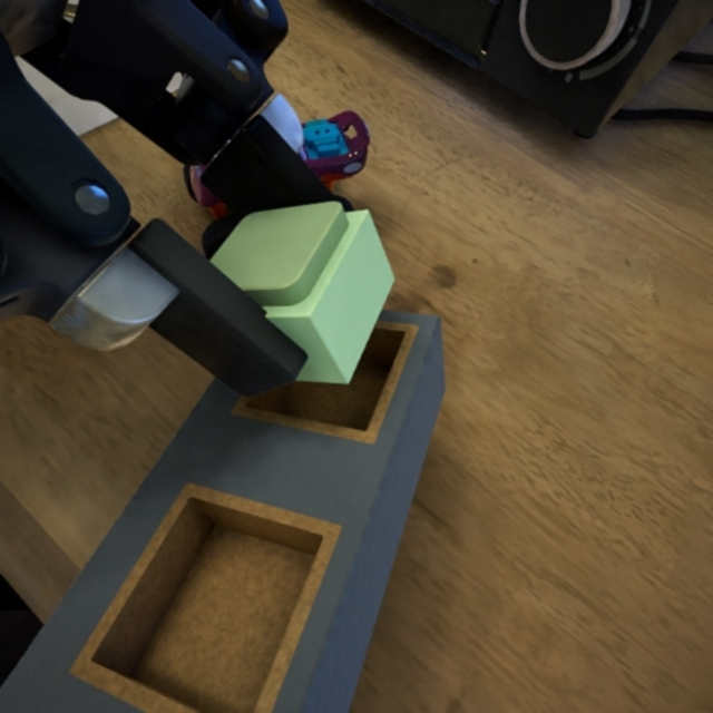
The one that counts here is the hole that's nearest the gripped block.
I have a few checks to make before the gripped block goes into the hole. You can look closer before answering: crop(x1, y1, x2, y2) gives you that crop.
crop(150, 230, 480, 560)
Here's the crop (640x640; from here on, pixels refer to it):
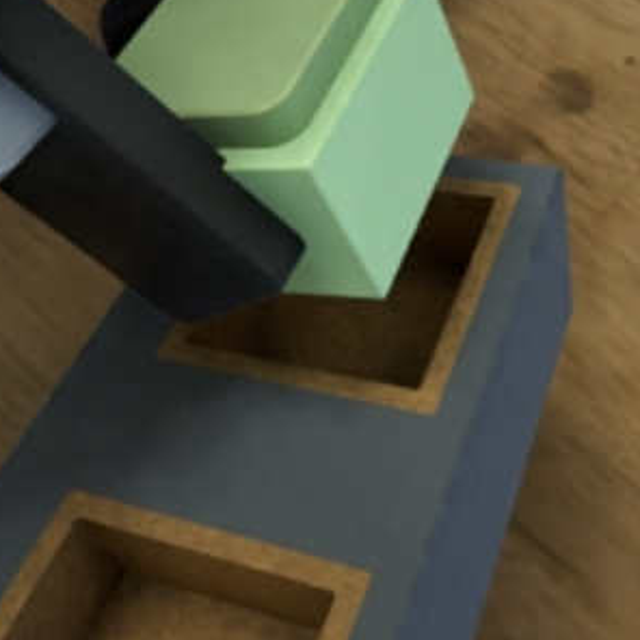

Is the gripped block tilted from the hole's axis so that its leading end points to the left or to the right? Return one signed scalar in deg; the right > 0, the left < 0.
9.6

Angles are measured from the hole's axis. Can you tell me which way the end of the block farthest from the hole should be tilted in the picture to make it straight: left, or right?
Right

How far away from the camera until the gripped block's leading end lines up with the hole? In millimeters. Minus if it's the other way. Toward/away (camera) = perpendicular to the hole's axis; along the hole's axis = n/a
0.2

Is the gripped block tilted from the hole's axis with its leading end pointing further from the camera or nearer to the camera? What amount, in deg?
nearer, 3.3°

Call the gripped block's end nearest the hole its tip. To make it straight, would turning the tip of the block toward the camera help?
No
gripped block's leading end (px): (317, 188)
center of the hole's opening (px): (344, 267)
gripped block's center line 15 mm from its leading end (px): (262, 94)
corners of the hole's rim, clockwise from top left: (287, 172), (496, 197), (418, 391), (183, 343)
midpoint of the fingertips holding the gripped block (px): (319, 172)
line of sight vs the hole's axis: 44.2°
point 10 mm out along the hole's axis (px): (327, 214)
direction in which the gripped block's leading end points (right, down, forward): [0.35, 0.65, 0.67]
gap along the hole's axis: 14.7 mm
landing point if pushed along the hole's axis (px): (344, 269)
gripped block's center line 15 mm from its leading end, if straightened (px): (284, 89)
